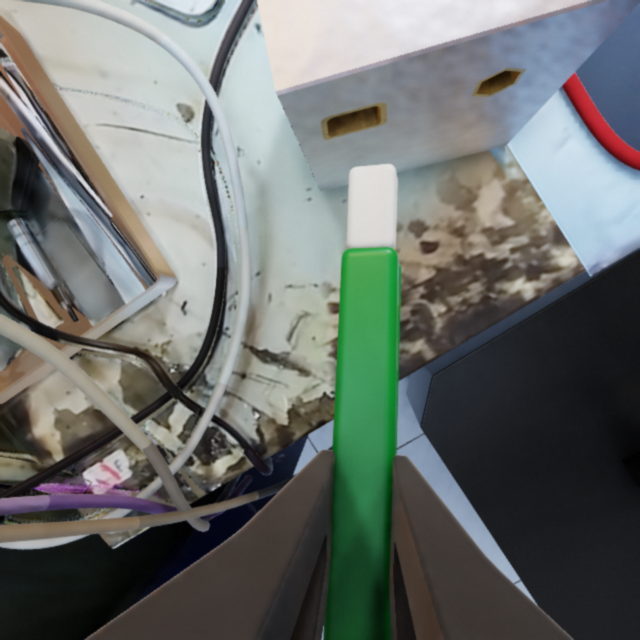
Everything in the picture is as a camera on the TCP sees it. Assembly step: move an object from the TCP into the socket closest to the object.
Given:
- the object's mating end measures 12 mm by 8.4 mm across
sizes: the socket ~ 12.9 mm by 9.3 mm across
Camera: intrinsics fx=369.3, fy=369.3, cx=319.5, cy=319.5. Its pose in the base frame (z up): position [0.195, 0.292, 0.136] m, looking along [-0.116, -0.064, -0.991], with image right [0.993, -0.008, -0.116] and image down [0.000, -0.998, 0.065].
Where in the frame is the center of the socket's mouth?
(353, 121)
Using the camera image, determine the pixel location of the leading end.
(373, 170)
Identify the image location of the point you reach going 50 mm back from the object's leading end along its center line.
(366, 412)
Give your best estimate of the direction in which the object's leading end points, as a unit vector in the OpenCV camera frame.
[0.04, -1.00, 0.06]
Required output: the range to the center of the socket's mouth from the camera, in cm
9.8 cm
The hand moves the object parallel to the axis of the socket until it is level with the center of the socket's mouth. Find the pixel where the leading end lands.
(359, 99)
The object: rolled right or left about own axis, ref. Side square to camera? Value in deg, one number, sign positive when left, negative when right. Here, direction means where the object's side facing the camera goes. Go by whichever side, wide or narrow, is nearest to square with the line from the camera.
8.5
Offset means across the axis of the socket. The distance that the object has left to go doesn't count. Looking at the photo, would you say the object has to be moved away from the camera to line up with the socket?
Yes
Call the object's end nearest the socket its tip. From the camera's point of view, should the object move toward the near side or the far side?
Toward the far side.
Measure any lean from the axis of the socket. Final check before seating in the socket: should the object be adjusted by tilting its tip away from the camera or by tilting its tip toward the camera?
It should be adjusted by tilting its tip 8.8° toward the camera.
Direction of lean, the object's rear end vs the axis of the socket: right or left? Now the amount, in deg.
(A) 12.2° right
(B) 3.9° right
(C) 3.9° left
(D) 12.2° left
D
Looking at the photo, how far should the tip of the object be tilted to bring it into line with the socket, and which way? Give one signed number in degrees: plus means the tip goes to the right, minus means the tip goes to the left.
-12.2°
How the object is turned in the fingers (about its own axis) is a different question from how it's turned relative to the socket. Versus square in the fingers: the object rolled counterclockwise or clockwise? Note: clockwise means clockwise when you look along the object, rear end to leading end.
counterclockwise
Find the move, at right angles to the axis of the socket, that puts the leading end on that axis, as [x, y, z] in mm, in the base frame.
[-1.5, -0.3, -9.0]
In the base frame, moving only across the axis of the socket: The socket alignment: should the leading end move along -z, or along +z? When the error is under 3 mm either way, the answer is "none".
-z
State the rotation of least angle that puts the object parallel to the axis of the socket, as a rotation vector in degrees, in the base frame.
[8, 1, 13]
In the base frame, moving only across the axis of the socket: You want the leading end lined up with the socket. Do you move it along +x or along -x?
-x
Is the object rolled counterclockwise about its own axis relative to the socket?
yes
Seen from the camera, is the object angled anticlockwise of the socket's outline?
Yes
